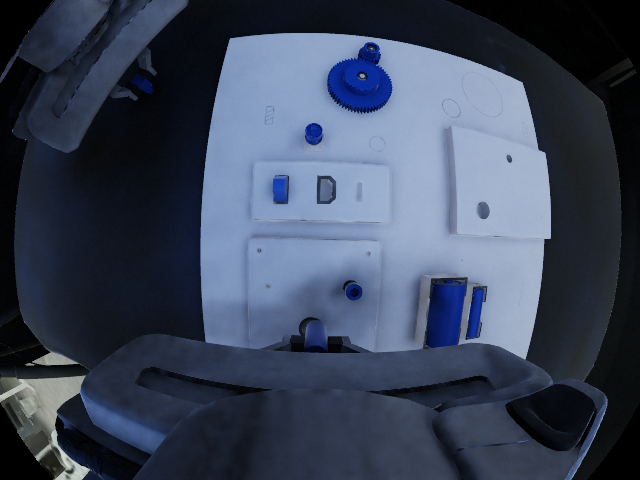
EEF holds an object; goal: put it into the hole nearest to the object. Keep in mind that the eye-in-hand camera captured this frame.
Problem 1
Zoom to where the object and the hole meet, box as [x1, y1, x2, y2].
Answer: [240, 260, 340, 360]
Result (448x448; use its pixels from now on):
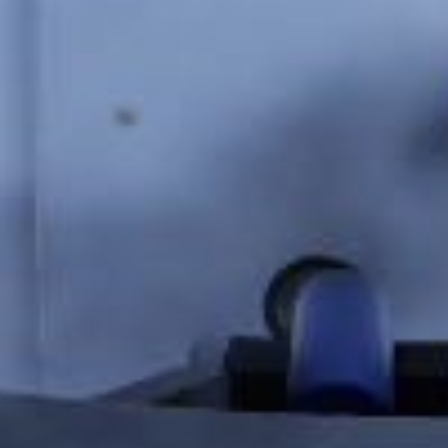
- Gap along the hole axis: 8 mm

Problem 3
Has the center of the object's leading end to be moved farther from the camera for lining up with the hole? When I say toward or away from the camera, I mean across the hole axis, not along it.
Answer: Yes

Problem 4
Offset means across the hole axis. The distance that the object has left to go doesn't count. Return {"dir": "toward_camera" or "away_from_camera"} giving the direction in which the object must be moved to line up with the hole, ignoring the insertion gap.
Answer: {"dir": "away_from_camera"}
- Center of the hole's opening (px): (320, 310)
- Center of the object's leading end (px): (340, 308)
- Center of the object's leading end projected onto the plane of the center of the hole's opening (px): (340, 292)

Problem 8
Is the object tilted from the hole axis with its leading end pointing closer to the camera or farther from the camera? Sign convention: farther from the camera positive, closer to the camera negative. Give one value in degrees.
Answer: +1
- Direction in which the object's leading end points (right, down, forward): [-0.01, -0.01, 1.00]
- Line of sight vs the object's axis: 21°
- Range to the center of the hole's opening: 21.6 cm
